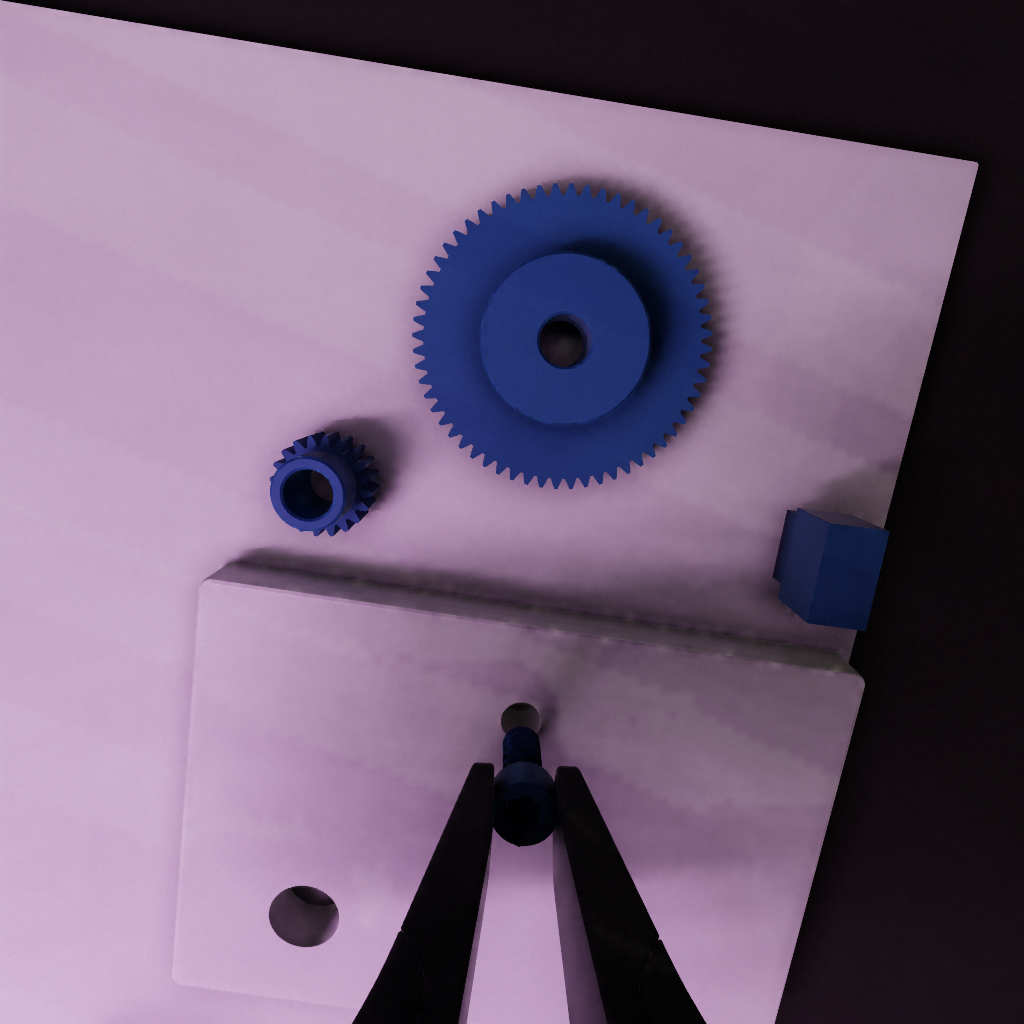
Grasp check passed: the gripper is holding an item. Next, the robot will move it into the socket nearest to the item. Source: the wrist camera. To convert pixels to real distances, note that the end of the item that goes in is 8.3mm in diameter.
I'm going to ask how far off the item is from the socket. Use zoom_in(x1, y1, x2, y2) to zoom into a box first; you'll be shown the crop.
zoom_in(410, 680, 610, 880)
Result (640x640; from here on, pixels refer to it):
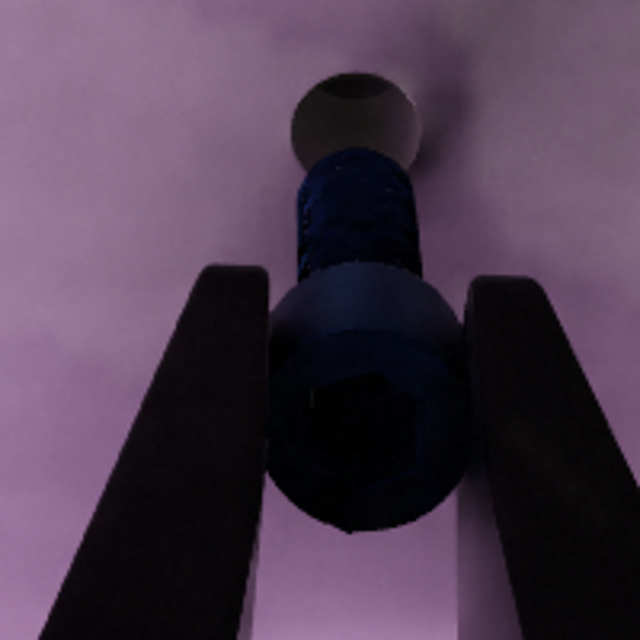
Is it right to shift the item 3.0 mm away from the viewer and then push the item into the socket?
No. That move goes the wrong way. Swing the item's back end 3.0° away from the viewer, pivoting on its leading end. Shift the item 3.0 mm toward the viewer. Then guide it straight in.
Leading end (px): (355, 200)
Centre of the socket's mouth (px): (356, 133)
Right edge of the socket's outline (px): (420, 132)
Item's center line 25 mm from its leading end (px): (361, 397)
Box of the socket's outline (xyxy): [292, 74, 419, 191]
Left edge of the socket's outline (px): (292, 133)
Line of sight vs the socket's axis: 27.5°
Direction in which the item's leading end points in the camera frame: [0.00, -0.14, 0.99]
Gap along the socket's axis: 4.0 mm
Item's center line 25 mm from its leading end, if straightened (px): (358, 417)
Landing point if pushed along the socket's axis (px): (355, 172)
